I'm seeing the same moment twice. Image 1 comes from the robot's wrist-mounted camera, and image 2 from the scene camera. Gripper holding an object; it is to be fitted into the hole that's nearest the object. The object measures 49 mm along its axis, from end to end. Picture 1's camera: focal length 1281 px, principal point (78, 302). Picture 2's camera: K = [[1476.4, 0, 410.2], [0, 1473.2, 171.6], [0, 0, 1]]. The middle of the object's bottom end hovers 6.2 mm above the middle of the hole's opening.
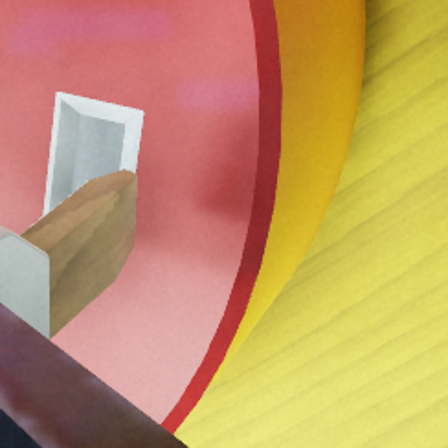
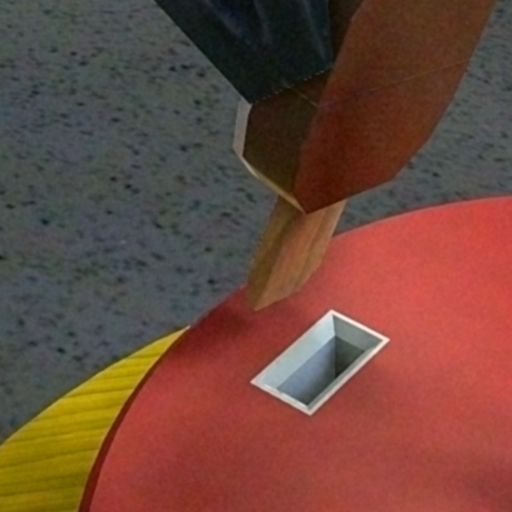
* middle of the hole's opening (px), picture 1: (90, 179)
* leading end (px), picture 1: (130, 207)
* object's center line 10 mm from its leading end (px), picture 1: (56, 270)
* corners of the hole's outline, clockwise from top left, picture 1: (66, 106), (130, 120), (113, 250), (52, 234)
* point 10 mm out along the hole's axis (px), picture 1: (43, 212)
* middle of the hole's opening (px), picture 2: (321, 360)
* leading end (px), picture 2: (272, 298)
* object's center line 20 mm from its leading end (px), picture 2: (334, 144)
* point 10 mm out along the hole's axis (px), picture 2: (320, 290)
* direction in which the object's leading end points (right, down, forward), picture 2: [-0.36, 0.81, 0.47]
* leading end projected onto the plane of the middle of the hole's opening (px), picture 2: (273, 341)
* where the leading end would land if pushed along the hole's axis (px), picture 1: (155, 187)
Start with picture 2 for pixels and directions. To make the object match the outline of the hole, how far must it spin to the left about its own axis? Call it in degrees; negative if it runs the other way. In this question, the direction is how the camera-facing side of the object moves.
-3
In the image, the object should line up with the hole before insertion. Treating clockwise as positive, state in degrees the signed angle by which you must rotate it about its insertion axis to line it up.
-3°
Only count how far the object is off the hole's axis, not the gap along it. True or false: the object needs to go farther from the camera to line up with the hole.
False
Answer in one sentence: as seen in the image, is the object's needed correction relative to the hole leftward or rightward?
Its needed correction is rightward.
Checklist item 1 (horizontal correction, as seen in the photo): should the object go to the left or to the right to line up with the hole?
Right
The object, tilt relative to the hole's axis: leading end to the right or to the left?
left
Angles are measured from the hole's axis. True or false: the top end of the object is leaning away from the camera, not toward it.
True
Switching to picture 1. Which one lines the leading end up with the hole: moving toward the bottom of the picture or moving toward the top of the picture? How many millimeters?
0.0 mm
